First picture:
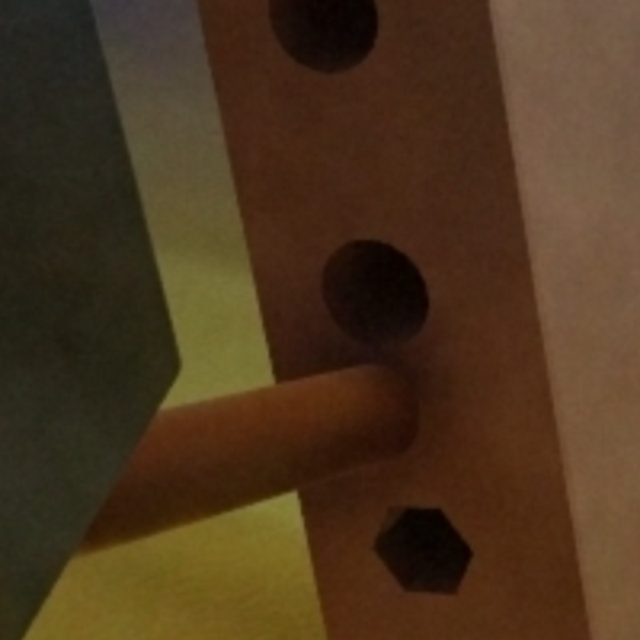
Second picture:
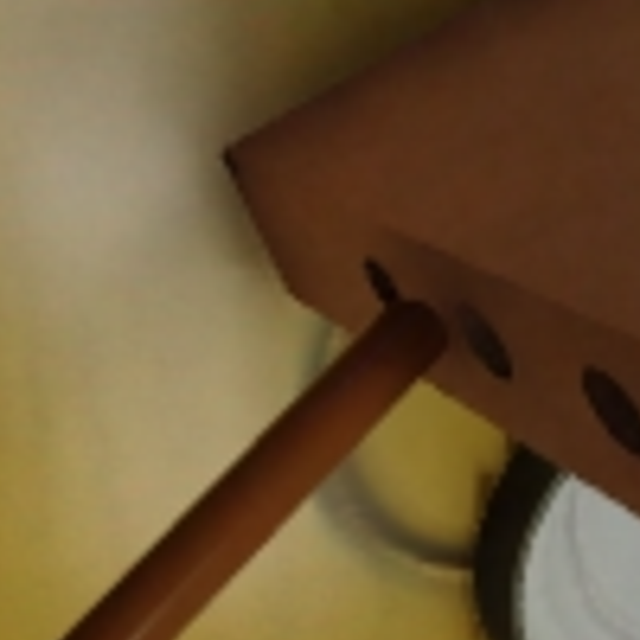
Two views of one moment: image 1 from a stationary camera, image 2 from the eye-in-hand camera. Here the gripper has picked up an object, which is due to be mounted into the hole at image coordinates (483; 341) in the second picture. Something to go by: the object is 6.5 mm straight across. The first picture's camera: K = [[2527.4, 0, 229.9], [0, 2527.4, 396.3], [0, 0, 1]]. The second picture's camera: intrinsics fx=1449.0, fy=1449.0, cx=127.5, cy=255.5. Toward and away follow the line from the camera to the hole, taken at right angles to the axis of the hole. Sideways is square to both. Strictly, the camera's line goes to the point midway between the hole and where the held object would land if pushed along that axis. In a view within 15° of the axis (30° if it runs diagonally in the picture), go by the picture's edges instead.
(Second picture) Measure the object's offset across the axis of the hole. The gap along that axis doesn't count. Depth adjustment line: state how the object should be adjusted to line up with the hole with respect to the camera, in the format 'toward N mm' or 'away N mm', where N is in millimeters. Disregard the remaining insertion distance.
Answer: toward 6.7 mm
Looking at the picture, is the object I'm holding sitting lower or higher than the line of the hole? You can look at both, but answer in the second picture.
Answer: higher
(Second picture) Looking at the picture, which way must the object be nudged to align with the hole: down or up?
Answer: Down
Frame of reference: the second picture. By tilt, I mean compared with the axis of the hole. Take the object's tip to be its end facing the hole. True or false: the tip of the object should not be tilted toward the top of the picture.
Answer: True
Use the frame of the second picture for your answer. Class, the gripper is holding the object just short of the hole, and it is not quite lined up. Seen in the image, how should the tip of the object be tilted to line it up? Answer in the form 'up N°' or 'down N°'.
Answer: down 13°
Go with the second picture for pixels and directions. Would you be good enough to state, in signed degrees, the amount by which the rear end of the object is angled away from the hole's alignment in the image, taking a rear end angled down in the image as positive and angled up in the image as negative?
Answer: +13°
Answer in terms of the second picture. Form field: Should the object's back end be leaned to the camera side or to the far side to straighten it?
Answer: The back end should be leaned 15° to the far side.
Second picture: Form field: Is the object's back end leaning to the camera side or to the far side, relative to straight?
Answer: The back end leans 15° to the camera side.
